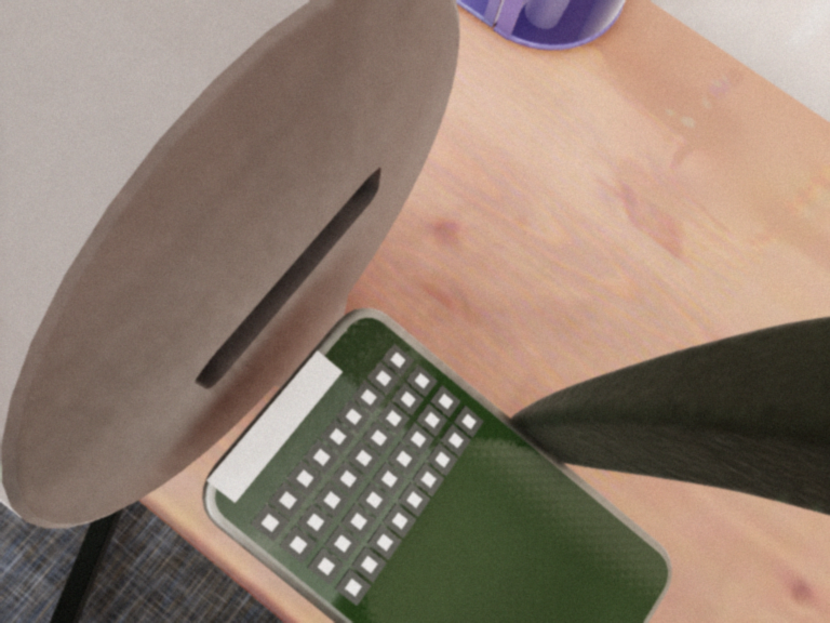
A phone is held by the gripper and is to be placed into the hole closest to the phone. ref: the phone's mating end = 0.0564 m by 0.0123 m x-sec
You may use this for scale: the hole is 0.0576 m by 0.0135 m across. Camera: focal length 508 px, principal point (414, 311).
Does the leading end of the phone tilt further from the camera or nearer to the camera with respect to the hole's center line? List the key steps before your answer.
If it were straight, the phone would be seen about 79° from end-on
It's seen about 92° from end-on
Its tail end leans 92 - 79 = 13° further from the camera, so its leading end points nearer to the camera
=> nearer
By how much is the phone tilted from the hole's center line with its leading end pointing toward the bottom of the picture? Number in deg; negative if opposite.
-3
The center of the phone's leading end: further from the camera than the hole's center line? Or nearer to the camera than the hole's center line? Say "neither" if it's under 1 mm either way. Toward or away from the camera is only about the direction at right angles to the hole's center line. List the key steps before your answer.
Leading end at (276, 390), hole at (298, 273)
Gap along the axis ≈ 9.3 mm
Pushed straight in, it lands at (242, 365)
Its miss has a component of 12.9 px further from the camera
Scale that way ≈ 1.32 px/mm
Offset = 12.9 / 1.32 = 9.8 mm
=> further
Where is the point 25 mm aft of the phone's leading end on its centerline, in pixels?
(364, 459)
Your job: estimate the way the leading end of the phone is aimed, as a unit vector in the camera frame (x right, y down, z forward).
[-0.75, -0.64, -0.15]
